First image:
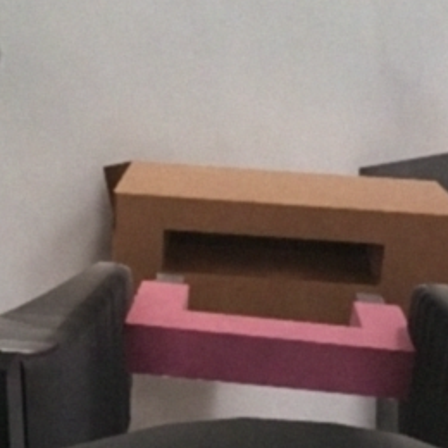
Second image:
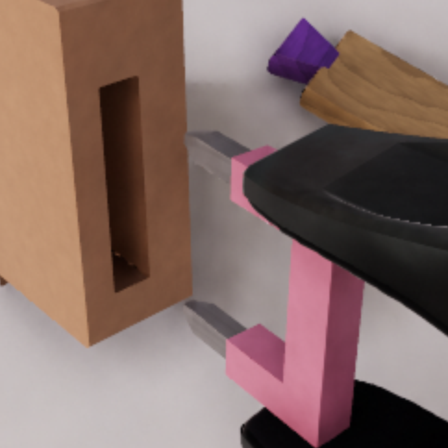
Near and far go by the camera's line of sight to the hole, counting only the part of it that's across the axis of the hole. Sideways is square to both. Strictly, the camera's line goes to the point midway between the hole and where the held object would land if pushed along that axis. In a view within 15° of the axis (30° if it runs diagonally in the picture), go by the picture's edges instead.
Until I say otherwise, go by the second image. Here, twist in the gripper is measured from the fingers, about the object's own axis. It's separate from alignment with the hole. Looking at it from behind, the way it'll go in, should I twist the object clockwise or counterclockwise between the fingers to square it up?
counterclockwise

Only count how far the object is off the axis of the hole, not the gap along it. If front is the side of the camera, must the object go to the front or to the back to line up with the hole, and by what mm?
To the front, 2 mm.

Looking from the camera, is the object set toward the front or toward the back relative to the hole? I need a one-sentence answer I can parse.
It is set toward the back.

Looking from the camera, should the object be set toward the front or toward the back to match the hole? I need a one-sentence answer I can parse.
It should be set toward the front.

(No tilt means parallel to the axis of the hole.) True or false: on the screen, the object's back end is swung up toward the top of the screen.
False

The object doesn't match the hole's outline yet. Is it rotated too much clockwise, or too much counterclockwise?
It's rotated too much clockwise.

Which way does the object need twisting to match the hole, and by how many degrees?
Counterclockwise, 2°
